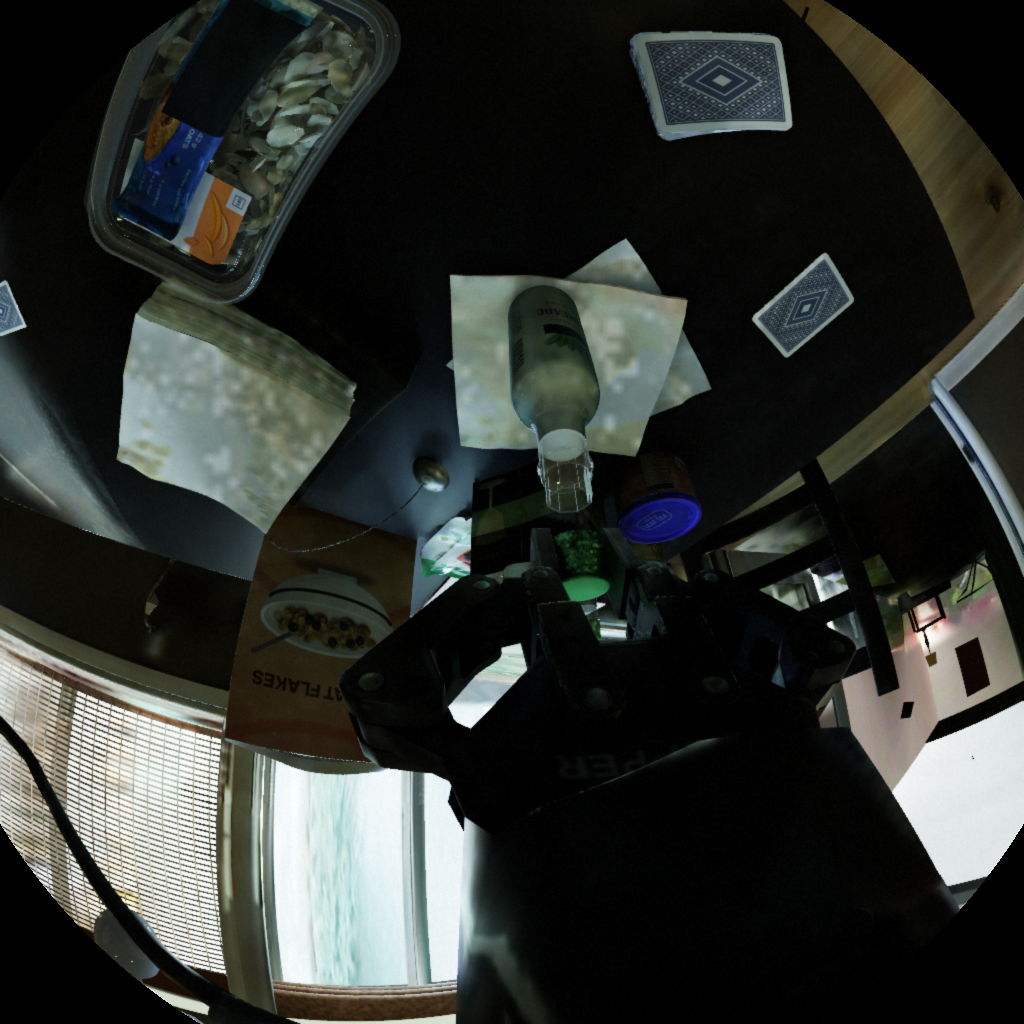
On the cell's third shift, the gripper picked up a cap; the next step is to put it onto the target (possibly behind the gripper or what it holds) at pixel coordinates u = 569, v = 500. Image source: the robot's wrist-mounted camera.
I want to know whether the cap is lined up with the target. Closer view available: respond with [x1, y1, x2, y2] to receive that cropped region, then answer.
[500, 440, 670, 610]
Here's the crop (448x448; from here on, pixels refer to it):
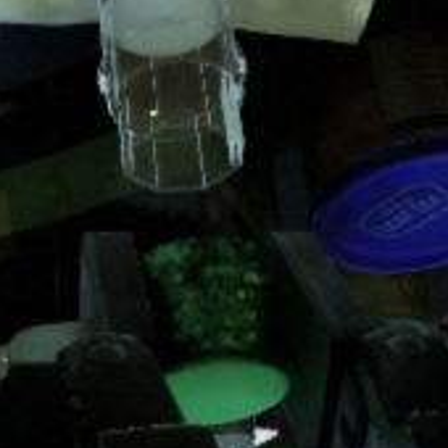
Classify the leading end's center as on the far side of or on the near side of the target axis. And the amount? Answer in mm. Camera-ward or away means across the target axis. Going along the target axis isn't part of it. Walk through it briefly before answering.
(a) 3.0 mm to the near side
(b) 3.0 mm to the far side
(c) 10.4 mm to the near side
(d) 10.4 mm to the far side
Leading end at [199, 279], target at [184, 158]
Gap along the axis ≈ 20.8 mm
Pushed straight on, it lands at [186, 168]
Its miss has a component of 10.4 px to the far side
Scale that way ≈ 3.45 px/mm
Offset = 10.4 / 3.45 = 3.0 mm
Final answer: b
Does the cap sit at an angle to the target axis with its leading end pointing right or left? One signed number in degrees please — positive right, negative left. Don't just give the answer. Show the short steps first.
Leading end at [199, 279]
10 mm back along its center line: [207, 336]
If it were straight, that would be at [205, 337]
The difference has a component of 2.0 px right
At about 6.65 px/mm, that's 2.0 / 6.65 = 0.3 mm
Its rear end leans asin(0.3 / 10) = 2° that way, so its leading end points left
Final answer: -2
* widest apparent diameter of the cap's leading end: 162 px
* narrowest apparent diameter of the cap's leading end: 82 px
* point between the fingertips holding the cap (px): [195, 287]
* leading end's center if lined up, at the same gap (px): [197, 270]
